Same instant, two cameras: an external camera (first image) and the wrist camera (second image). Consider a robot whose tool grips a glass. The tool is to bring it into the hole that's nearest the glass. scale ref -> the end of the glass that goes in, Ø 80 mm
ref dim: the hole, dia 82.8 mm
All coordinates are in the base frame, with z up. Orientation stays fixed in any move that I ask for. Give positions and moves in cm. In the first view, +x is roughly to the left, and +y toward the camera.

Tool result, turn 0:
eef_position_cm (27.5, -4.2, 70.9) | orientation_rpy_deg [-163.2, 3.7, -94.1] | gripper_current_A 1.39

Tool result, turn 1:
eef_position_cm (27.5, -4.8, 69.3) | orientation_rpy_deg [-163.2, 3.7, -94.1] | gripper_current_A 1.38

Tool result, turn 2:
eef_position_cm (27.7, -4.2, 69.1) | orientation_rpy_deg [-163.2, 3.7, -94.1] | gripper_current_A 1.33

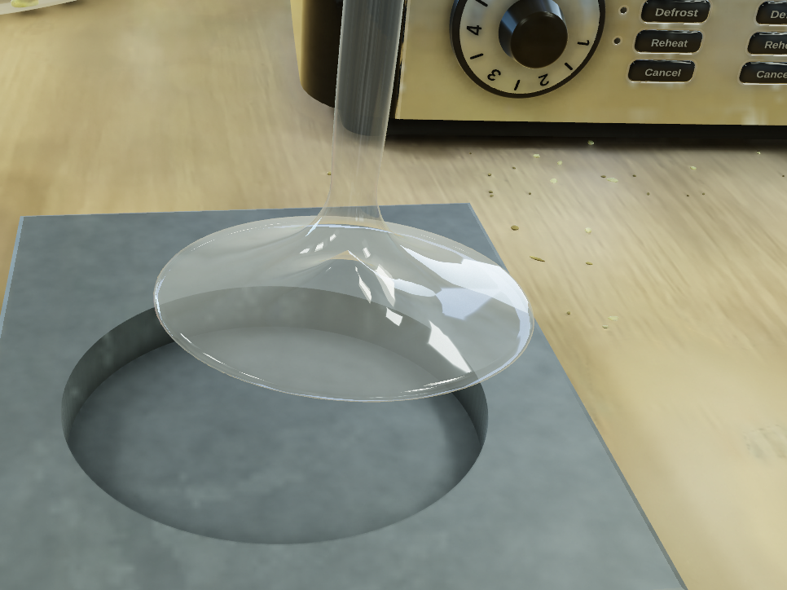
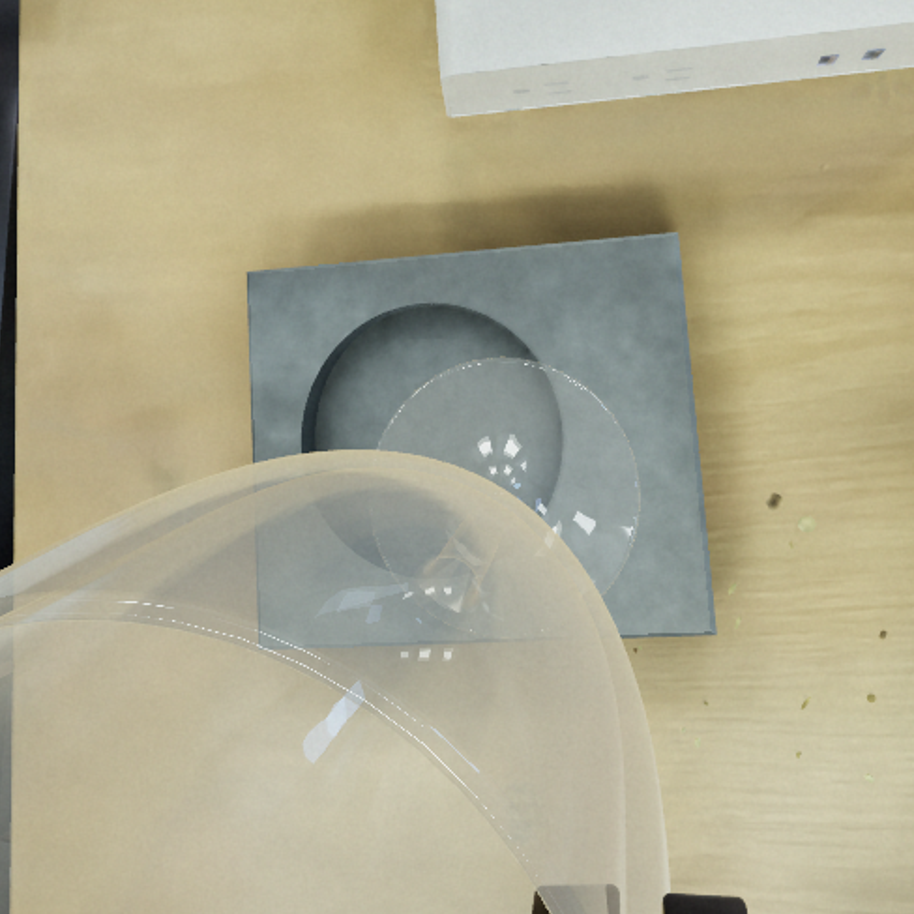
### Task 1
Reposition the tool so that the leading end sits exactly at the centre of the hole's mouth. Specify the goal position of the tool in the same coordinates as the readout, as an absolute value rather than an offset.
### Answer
(29.4, -1.9, 68.4)
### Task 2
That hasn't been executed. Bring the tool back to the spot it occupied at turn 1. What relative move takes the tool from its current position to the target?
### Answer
(-0.2, -0.6, 0.2)
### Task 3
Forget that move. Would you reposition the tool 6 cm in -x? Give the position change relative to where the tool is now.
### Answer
(-6.0, 0.0, 0.0)
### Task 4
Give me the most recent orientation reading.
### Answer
[-163.2, 3.7, -94.1]
